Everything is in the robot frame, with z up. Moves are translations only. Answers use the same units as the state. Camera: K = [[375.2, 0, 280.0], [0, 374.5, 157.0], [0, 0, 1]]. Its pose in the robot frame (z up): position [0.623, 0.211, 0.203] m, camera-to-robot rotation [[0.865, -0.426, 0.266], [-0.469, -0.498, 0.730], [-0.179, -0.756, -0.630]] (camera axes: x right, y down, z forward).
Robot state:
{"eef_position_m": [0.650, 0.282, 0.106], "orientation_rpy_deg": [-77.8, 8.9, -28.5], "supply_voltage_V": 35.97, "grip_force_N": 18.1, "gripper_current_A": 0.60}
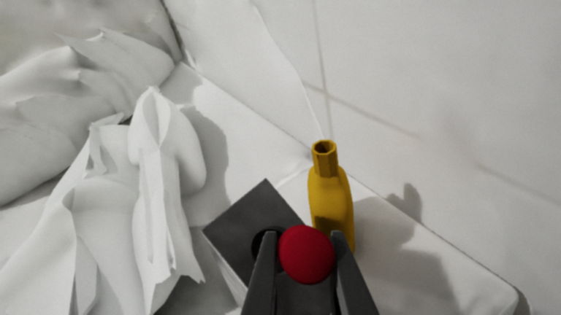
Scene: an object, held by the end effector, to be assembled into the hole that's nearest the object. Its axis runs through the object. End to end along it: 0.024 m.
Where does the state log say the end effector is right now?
[0.650, 0.282, 0.106]
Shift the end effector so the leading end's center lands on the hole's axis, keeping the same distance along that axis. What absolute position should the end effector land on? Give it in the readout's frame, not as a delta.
[0.646, 0.285, 0.109]
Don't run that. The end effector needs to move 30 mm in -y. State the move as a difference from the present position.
[0.000, -0.030, 0.000]
